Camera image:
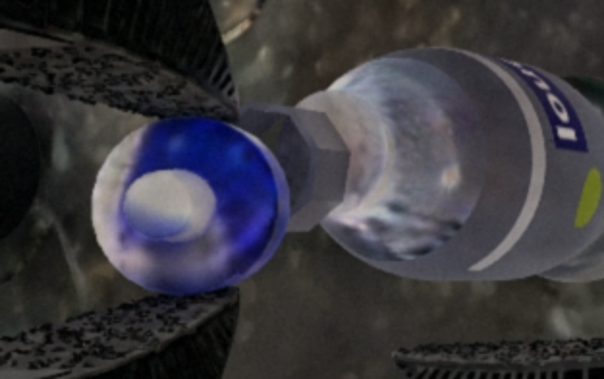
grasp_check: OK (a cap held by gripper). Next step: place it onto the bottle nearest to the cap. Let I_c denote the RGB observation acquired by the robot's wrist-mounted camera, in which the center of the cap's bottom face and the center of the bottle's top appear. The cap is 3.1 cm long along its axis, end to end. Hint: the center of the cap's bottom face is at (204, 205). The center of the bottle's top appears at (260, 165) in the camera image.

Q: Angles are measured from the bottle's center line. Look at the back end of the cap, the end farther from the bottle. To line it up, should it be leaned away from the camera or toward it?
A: Away
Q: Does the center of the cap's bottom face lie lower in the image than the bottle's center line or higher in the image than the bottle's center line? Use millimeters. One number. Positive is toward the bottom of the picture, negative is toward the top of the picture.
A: +7.6
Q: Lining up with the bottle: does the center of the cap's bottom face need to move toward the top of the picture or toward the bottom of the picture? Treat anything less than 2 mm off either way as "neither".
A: up
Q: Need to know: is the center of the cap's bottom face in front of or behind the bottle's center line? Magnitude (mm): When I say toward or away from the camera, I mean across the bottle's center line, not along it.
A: behind, 5.6 mm
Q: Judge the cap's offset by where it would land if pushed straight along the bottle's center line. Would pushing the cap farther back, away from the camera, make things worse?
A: Yes
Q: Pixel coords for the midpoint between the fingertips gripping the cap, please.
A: (206, 205)
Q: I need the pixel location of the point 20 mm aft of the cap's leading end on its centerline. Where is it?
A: (175, 205)
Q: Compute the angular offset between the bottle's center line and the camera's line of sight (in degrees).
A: 33°
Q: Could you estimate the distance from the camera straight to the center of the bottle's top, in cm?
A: 22.1 cm
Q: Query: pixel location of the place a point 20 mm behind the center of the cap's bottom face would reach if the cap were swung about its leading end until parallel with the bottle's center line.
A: (127, 204)
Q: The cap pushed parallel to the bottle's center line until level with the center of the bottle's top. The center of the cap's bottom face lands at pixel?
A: (231, 206)
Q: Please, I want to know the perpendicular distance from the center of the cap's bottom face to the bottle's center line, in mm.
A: 9.4 mm
